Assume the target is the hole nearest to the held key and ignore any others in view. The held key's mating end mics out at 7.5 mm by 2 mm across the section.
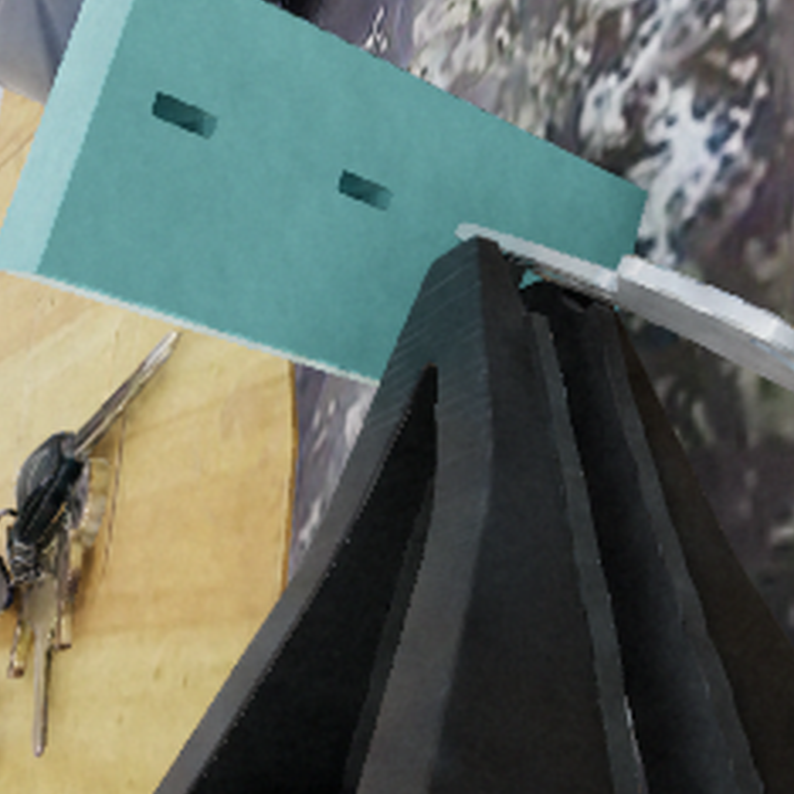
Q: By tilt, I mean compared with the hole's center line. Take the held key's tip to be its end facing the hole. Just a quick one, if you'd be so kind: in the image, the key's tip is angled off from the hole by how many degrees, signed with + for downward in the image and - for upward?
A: -9°
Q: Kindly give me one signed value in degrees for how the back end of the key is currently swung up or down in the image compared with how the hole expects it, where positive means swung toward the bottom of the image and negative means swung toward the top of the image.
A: +9°
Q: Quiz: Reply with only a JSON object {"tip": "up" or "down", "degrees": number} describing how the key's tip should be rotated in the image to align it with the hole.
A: {"tip": "down", "degrees": 9}
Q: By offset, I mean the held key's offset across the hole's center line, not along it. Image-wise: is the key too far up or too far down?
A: Too far down
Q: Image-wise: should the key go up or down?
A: Up
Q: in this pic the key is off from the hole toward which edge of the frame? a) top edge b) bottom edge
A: b
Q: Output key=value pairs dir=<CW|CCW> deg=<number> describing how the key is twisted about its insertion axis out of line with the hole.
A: dir=CW deg=9
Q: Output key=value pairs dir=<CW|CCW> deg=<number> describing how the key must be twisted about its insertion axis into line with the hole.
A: dir=CCW deg=9
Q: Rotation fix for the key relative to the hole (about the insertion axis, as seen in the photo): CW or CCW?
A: CCW
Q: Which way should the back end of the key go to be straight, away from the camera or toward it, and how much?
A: Away from the camera, 6 degrees.
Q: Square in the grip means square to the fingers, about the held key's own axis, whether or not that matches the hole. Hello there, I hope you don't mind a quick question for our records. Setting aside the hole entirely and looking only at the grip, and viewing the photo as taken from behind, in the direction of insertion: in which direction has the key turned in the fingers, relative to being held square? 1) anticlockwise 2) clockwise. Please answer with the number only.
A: 2
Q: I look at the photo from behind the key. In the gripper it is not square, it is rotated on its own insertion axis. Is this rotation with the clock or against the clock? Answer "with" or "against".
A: with
